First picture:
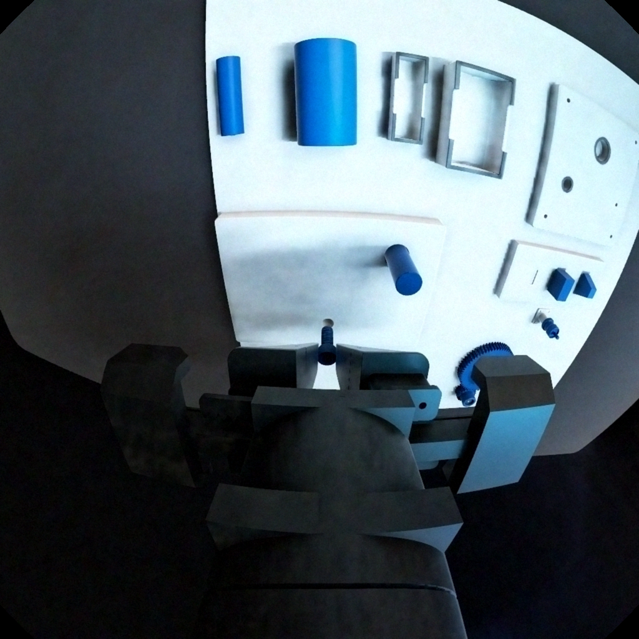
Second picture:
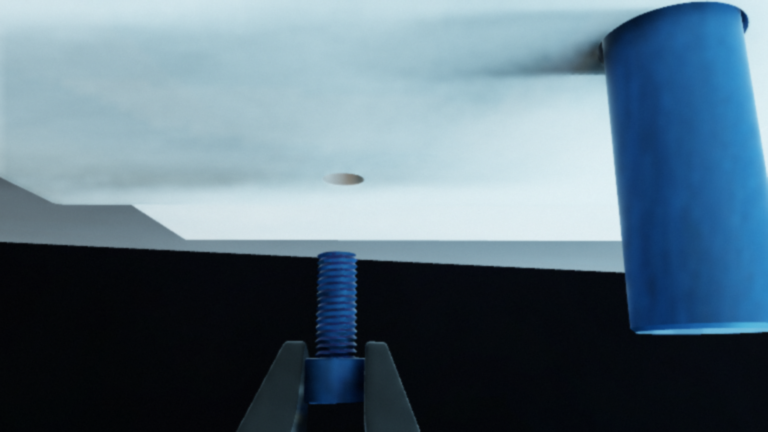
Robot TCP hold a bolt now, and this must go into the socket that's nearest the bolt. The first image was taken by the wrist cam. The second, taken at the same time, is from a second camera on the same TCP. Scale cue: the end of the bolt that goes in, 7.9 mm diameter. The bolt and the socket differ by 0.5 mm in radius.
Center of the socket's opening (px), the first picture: (327, 323)
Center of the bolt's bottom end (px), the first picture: (327, 330)
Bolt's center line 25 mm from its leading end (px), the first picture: (327, 355)
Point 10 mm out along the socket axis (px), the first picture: (327, 332)
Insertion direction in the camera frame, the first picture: [0.03, -0.62, 0.79]
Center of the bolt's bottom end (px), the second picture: (337, 255)
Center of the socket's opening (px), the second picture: (343, 180)
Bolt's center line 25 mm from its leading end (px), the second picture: (335, 386)
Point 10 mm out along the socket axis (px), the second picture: (342, 224)
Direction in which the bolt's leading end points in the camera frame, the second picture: [-0.01, -0.97, 0.25]
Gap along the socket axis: 18 mm
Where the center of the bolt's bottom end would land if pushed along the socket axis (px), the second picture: (339, 167)
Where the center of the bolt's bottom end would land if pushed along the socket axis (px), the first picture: (327, 314)
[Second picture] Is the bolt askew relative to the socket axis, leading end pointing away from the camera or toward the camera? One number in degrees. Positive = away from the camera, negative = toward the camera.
0.9
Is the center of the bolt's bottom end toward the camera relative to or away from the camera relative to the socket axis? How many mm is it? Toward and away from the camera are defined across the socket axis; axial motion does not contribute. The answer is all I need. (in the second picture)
Toward, 9 mm
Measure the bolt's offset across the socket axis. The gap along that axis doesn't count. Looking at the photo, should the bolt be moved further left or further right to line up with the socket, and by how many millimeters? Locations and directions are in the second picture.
Further right, 1 mm
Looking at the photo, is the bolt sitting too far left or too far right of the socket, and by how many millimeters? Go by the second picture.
Too far left, 1 mm
